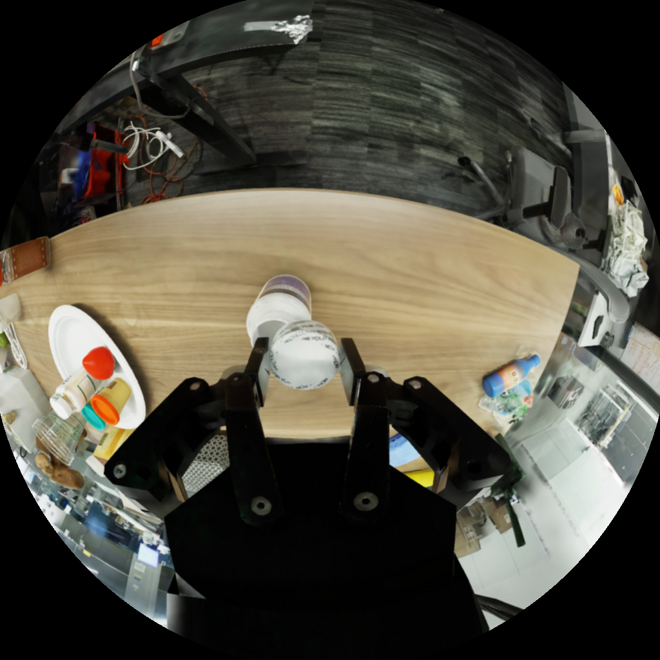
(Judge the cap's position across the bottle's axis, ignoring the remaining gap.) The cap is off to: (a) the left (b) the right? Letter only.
b
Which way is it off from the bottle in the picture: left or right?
Right
